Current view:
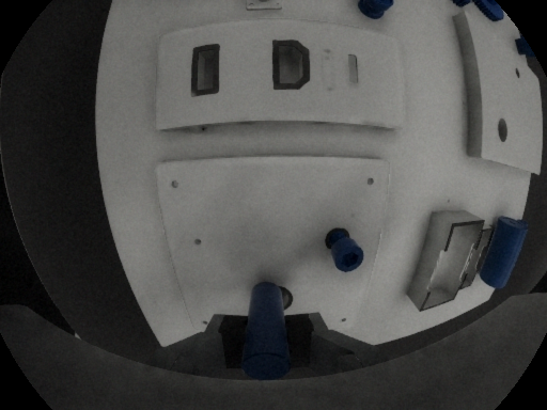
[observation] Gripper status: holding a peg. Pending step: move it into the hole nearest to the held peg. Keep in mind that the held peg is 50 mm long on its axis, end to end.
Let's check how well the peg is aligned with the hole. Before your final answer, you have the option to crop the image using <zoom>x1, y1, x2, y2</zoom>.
<zoom>180, 230, 360, 410</zoom>
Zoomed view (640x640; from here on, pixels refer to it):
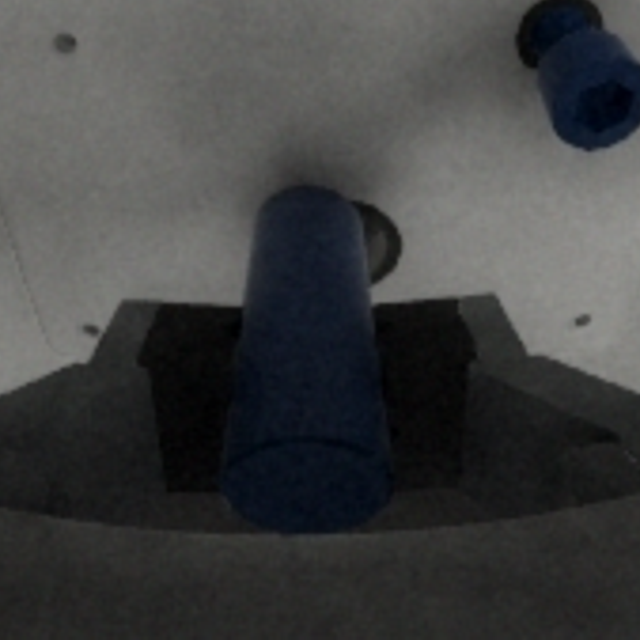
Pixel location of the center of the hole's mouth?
(333, 250)
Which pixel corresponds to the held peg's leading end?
(307, 230)
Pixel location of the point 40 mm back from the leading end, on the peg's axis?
(307, 422)
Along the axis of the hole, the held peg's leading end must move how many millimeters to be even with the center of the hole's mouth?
4.1 mm
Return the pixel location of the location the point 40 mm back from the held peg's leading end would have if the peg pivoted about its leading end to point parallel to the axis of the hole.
(302, 461)
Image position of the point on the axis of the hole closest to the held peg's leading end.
(334, 268)
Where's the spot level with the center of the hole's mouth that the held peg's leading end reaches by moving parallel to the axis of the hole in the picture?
(307, 212)
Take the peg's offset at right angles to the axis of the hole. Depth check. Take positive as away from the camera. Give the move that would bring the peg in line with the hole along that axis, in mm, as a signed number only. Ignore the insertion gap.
+8.2
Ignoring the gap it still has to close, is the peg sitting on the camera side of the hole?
Yes
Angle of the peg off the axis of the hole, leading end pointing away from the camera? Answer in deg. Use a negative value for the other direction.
11
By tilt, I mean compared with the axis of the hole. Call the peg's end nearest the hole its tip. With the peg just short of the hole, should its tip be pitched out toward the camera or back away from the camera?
Out toward the camera
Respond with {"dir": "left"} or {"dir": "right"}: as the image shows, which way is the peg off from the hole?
{"dir": "left"}
